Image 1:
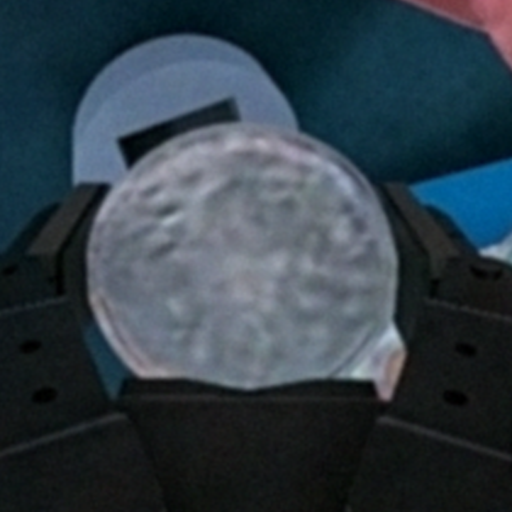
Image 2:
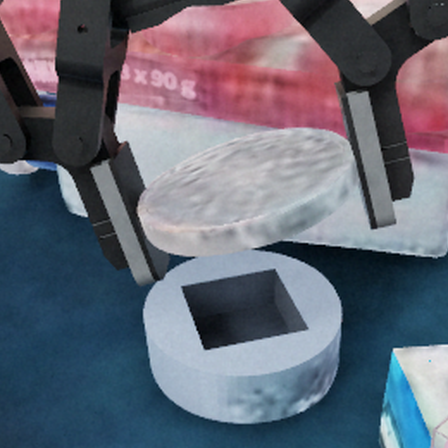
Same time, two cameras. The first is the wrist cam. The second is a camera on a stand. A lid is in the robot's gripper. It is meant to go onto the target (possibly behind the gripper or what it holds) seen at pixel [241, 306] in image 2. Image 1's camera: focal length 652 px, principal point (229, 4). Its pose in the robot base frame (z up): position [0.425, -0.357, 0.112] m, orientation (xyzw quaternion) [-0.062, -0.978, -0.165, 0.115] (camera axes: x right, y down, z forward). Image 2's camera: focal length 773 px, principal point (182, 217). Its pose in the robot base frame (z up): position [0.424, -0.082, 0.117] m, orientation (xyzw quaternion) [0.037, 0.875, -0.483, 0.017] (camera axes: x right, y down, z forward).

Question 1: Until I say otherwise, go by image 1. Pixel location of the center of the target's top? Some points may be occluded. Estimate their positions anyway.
(192, 167)

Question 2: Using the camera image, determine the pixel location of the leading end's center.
(240, 261)

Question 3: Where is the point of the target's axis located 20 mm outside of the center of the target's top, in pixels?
(209, 214)

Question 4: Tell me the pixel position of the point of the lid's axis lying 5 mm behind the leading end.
(241, 277)

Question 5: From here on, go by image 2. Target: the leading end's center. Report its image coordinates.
(248, 197)

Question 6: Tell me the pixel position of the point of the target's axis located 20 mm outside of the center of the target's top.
(240, 251)

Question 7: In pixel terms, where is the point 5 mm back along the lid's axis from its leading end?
(243, 181)

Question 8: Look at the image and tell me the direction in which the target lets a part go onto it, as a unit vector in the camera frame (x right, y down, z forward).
[0.07, 0.84, 0.53]

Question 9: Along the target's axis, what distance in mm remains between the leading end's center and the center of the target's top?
37.4 mm

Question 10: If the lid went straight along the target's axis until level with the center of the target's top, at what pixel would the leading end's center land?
(250, 304)

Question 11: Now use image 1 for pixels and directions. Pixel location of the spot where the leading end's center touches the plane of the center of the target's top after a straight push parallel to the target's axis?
(202, 163)

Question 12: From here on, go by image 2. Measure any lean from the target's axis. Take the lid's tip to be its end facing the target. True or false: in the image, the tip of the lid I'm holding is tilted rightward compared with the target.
True

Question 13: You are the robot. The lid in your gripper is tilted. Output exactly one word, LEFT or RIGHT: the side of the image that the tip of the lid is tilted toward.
RIGHT

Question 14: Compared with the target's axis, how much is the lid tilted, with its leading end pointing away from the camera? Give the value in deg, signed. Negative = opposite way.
-6.3

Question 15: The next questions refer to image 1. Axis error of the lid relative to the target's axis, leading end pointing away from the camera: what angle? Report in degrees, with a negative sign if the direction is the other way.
10.4

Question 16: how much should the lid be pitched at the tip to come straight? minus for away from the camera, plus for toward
+10.4°
